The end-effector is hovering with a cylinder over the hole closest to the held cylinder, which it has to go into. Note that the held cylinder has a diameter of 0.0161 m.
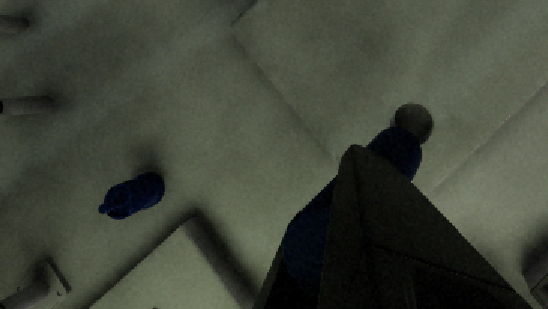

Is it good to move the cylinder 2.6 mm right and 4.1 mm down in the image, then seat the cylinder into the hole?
Not yet. That move goes the wrong way. Swing the cylinder's tail end 9 degrees right and 8 degrees up in the image, pivoting on its leading end. Shift the cylinder 2.6 mm right and 4.1 mm up in the image. Then push it straight in.
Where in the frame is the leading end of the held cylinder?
(397, 152)
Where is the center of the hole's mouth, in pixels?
(411, 124)
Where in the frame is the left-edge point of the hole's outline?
(390, 124)
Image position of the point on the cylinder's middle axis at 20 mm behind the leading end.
(376, 181)
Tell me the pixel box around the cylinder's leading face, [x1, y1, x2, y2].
[372, 126, 422, 178]
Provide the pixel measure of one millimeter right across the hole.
2.5
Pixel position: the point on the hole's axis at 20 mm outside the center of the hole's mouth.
(407, 133)
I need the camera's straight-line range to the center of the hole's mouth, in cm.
14.6 cm
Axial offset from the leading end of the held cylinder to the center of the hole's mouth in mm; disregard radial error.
Hard to tell when looking along the axis: roughly 20 to 36 mm. A side view would help.
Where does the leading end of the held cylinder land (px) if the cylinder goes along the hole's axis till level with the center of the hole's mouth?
(405, 135)
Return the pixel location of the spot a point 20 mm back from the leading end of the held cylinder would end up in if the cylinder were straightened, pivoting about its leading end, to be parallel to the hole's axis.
(388, 170)
